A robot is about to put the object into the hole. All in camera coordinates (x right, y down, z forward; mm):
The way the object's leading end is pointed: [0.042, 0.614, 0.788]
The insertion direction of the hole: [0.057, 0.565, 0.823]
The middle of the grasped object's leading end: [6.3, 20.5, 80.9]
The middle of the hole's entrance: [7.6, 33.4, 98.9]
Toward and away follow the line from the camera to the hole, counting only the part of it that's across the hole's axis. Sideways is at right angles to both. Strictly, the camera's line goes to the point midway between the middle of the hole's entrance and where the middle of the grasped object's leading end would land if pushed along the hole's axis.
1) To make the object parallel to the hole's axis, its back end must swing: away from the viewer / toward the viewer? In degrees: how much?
toward, 3°

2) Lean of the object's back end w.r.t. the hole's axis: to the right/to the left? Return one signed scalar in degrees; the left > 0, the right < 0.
-1

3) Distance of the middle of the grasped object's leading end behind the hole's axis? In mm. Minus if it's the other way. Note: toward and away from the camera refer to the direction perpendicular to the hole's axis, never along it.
+0.4
